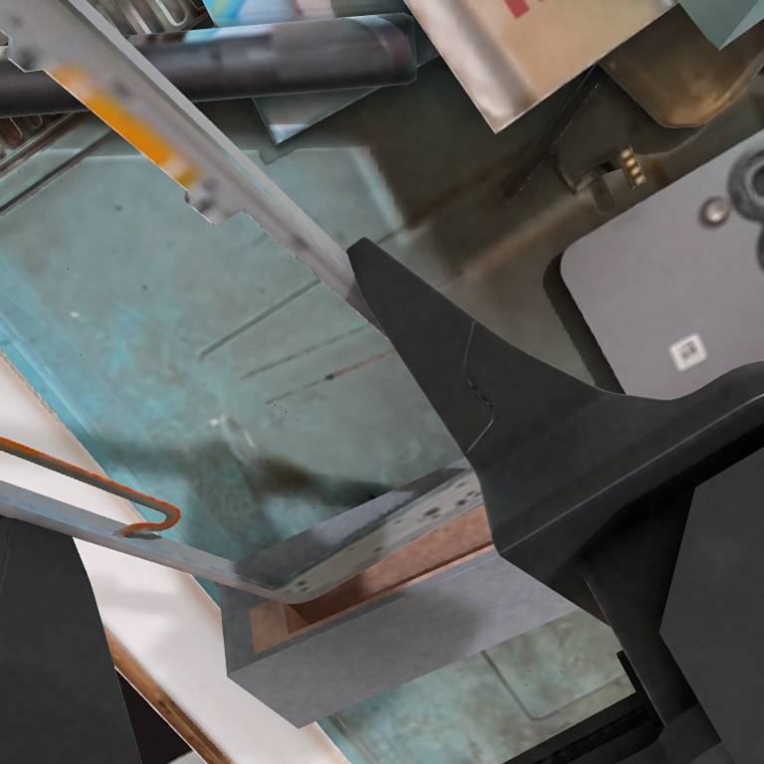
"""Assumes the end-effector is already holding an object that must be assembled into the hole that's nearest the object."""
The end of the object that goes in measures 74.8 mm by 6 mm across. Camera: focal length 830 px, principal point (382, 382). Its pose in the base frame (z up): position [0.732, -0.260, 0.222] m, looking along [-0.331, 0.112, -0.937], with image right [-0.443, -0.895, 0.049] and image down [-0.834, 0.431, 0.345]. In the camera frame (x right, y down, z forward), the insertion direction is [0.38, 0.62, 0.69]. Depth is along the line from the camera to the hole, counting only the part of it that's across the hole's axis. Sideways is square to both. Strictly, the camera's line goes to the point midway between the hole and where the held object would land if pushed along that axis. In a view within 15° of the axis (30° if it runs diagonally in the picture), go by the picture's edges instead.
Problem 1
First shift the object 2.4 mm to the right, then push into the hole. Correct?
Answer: No. That move goes the wrong way. Swing the object's back end 13° to the right and 8° away from the viewer, pivoting on its leading end. Move the object 2.4 mm to the left. Then guide it straight in.
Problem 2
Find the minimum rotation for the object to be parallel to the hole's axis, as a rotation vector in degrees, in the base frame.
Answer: [4, 11, -10]
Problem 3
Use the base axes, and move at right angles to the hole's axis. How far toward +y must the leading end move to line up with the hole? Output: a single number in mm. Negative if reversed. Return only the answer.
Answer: 2.1
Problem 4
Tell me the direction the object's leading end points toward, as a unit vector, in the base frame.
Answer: [-0.80, -0.19, -0.57]
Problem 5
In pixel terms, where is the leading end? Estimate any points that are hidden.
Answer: (416, 528)
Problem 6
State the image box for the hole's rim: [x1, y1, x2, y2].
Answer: [282, 474, 576, 634]
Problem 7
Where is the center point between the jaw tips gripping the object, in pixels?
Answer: (186, 395)
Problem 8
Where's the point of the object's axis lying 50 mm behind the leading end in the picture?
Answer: (300, 465)
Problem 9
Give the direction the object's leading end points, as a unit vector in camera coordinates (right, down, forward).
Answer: [0.50, 0.39, 0.78]
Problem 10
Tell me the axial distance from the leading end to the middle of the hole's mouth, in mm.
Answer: 9.5 mm
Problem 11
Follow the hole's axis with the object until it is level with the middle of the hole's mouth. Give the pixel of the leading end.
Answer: (429, 547)
